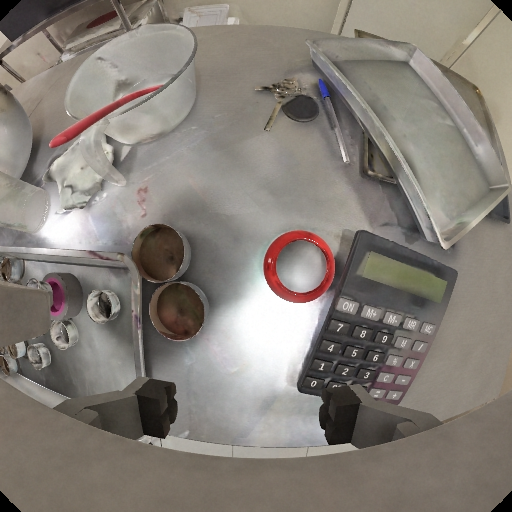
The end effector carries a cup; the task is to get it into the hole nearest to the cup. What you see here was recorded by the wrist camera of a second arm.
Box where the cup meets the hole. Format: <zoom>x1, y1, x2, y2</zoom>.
<zoom>0, 230, 100, 330</zoom>
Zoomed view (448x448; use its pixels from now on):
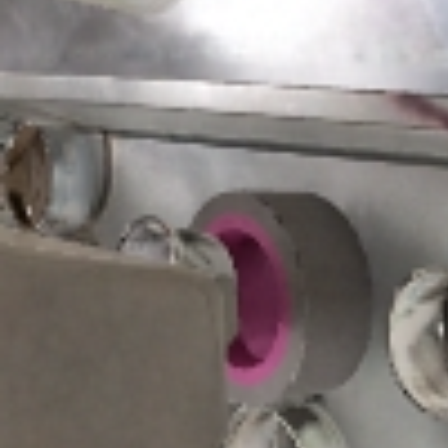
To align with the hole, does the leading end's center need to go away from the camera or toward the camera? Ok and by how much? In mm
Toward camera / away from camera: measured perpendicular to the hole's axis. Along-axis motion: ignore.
Hard to tell from this view: somewhere between 9.0 mm toward and 2.0 mm away. A closer look or another angle would help.
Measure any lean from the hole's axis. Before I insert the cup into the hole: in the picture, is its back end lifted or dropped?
Lifted
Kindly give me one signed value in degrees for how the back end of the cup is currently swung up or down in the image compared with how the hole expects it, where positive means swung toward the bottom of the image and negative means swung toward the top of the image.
-9°
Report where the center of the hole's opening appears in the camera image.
(236, 299)
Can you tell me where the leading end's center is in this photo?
(204, 301)
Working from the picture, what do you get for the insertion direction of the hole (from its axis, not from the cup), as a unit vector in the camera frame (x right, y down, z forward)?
[0.00, 0.07, 1.00]
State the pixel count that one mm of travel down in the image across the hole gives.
3.4
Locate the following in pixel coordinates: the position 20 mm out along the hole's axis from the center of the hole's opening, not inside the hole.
(190, 303)
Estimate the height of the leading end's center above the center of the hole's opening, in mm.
13.9 mm
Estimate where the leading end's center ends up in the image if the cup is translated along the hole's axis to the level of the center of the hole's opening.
(236, 298)
